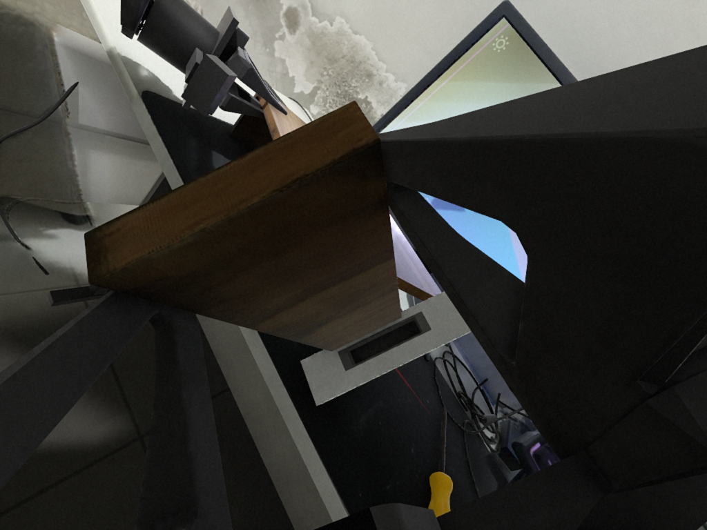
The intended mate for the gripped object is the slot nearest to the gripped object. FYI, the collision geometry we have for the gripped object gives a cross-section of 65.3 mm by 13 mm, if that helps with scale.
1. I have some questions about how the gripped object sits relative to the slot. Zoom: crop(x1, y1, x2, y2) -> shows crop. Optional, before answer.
crop(220, 140, 490, 410)
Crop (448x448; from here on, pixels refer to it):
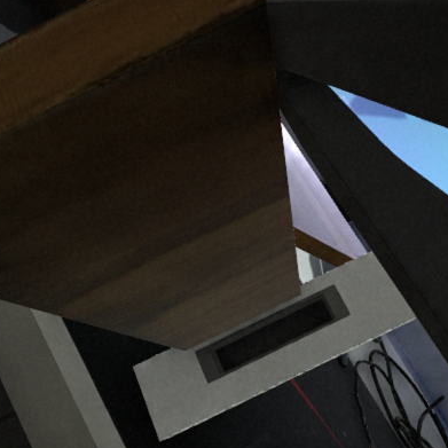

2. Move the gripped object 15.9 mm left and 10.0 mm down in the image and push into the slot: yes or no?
No. That move goes the wrong way. Move the gripped object 15.9 mm right and 10.0 mm down in the image. Then guide it straight in.

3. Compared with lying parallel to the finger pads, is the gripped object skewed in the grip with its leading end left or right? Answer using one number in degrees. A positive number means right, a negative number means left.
-2
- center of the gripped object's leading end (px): [237, 311]
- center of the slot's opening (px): [271, 333]
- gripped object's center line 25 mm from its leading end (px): [230, 303]
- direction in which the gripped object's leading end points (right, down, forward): [0.17, 0.33, 0.93]

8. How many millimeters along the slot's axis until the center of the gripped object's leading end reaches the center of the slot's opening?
Can't tell exactly from nearly end-on: roughly 0 to 27 mm. A look from the side would settle it.
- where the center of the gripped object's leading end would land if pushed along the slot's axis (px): [241, 314]
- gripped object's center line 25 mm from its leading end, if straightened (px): [230, 304]
